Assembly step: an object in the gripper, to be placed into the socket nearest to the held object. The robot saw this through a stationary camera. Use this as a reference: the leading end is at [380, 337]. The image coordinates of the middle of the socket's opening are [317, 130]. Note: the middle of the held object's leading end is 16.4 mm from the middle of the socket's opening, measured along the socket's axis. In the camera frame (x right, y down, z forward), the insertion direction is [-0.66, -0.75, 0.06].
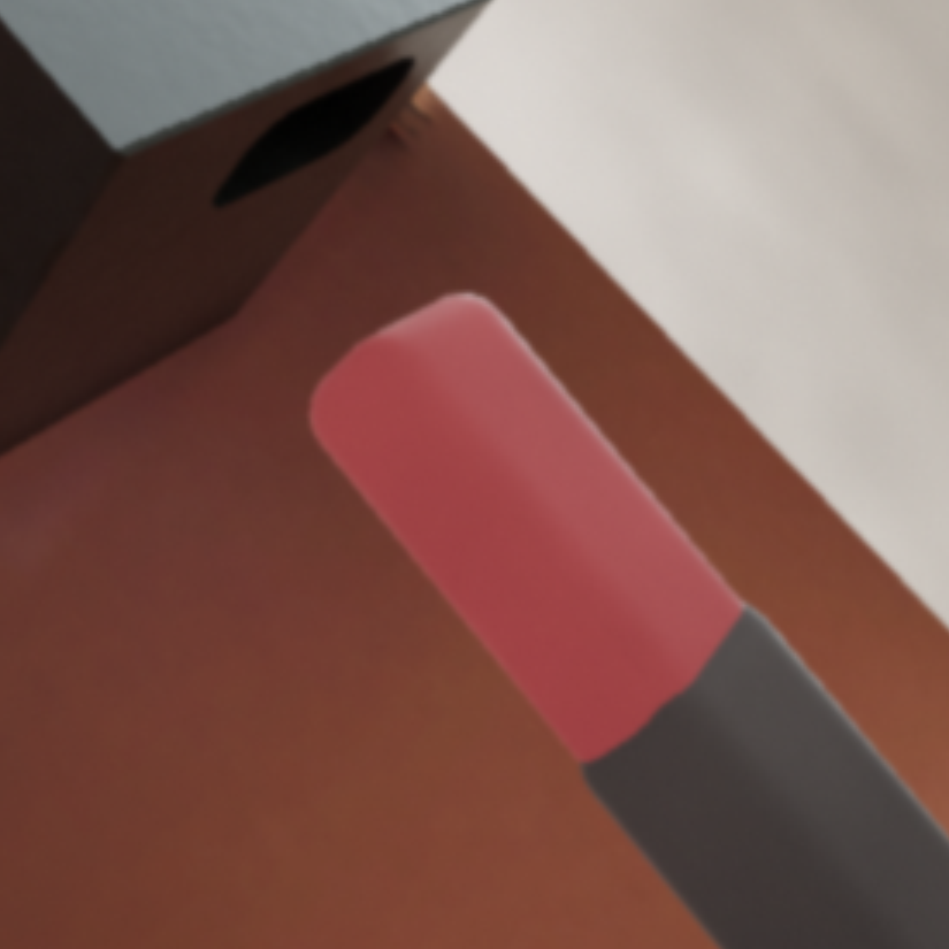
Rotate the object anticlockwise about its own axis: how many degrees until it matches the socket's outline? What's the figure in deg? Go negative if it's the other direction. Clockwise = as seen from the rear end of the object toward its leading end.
8.6
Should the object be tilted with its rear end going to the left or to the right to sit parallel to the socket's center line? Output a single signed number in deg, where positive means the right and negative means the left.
1.0
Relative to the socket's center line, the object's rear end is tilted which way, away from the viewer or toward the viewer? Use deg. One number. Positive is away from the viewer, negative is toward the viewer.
-1.1
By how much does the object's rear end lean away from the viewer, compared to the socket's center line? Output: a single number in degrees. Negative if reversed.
-1.1
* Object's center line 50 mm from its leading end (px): [780, 810]
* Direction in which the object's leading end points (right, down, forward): [-0.65, -0.76, 0.08]
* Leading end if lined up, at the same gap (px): [447, 277]
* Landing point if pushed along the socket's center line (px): [251, 189]
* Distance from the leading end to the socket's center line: 7 mm
